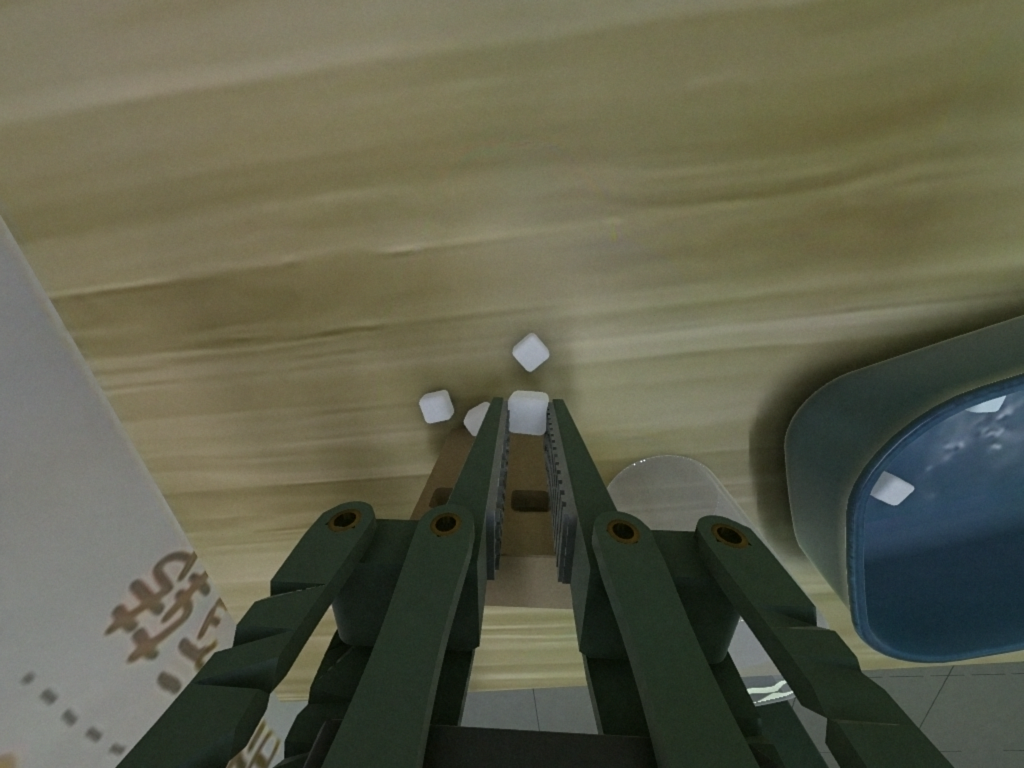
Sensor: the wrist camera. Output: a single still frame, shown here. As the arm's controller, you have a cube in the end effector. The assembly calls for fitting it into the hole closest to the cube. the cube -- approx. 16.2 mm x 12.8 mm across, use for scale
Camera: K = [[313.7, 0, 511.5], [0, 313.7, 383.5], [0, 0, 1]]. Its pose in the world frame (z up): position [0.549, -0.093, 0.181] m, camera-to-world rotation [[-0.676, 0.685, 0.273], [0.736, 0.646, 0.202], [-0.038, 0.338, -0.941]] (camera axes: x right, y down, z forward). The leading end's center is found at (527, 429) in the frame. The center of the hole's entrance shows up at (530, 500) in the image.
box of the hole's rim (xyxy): [510, 489, 551, 512]
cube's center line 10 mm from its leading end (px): (528, 408)
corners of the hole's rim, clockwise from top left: (511, 489), (548, 490), (551, 512), (510, 511)
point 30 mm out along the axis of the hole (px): (532, 441)
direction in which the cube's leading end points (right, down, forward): [-0.02, 0.96, 0.28]
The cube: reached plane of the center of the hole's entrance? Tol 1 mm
no
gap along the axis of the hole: 32 mm
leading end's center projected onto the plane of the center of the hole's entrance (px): (526, 490)
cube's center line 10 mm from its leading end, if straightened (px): (528, 408)
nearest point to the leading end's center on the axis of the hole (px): (532, 438)
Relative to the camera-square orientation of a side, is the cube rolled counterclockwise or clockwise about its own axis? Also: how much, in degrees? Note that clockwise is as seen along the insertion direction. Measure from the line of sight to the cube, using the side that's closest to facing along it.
8° clockwise
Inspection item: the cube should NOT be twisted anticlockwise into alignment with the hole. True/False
False
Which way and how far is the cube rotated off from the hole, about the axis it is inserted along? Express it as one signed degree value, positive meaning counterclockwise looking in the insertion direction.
-9°
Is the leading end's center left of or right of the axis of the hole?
left
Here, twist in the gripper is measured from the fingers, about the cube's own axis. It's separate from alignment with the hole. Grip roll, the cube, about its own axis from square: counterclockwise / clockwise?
clockwise
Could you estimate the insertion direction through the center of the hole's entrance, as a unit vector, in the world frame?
[0.74, 0.67, 0.00]
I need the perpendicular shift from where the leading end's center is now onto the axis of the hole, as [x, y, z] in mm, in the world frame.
[-1.3, 1.4, 7.0]
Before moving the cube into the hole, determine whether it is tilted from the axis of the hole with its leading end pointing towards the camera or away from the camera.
towards
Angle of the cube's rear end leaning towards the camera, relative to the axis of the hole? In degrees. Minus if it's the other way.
-4
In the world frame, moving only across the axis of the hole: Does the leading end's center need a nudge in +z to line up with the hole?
yes
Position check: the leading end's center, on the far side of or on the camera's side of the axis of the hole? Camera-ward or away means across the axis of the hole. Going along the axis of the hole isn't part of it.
far side
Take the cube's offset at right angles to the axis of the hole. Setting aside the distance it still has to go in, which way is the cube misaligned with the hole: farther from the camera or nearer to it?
Farther
